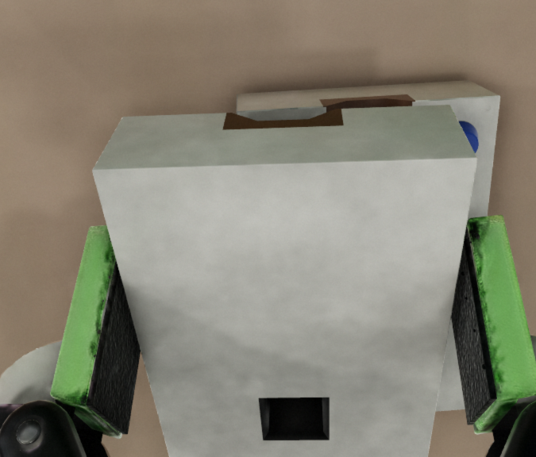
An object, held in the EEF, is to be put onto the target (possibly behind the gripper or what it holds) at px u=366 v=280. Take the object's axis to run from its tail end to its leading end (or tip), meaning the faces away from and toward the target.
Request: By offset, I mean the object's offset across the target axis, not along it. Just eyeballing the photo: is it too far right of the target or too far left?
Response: It's too far left.

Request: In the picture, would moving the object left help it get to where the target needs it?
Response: No

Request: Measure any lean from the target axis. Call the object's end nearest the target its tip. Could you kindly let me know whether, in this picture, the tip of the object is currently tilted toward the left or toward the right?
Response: The tip is tilted toward the right.

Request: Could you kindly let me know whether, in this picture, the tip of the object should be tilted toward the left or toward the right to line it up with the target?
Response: The tip should be tilted toward the left.

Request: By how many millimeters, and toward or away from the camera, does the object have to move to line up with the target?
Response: 11.6 mm away from the camera.

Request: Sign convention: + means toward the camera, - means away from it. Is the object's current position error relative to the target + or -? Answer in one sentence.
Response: The error is +.

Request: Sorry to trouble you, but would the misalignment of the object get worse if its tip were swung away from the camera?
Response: No

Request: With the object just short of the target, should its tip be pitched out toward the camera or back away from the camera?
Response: Back away from the camera

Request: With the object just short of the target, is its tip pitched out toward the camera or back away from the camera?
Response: Out toward the camera
